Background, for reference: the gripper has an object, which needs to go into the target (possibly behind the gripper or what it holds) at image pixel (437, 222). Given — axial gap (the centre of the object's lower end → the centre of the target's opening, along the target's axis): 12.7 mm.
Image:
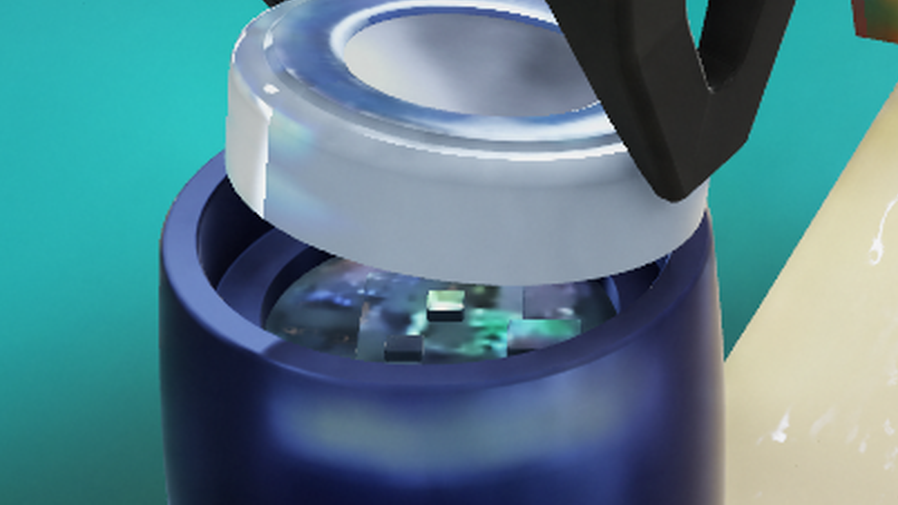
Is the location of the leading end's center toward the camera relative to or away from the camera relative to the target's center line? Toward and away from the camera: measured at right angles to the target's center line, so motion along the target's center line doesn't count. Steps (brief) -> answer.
Leading end at [467, 171], target at [437, 222]
Gap along the axis ≈ 12.7 mm
Pushed straight in, it lands at [470, 255]
Its miss has a component of 34.7 px toward the camera
Scale that way ≈ 4.27 px/mm
Offset = 34.7 / 4.27 = 8.1 mm
So: toward
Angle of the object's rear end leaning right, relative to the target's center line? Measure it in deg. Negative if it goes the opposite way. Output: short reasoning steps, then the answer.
Leading end at [467, 171]
10 mm back along its center line: [475, 97]
If it were straight, that would be at [464, 101]
The difference has a component of 10.5 px right
At about 8.17 px/mm, that's 10.5 / 8.17 = 1.3 mm
Its rear end leans asin(1.3 / 10) = 7° that way, so its leading end points left
So: 7
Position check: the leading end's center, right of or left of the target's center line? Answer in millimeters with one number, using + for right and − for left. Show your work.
Leading end at [467, 171], target at [437, 222]
Gap along the axis ≈ 12.7 mm
Pushed straight in, it lands at [470, 255]
Its miss has a component of 31.6 px right
Scale that way ≈ 7.75 px/mm
Offset = 31.6 / 7.75 = 4.1 mm
So: 4.1
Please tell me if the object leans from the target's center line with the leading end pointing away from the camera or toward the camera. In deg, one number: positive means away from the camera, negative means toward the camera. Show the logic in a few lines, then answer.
If it were straight, the object would be seen about 58° from end-on
It's seen about 65° from end-on
Its rear end leans 65 - 58 = 7° away from the camera, so its leading end points toward the camera
So: -7
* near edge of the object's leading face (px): [477, 284]
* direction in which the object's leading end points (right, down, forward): [-0.12, 0.87, 0.47]
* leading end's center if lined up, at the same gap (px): [433, 138]
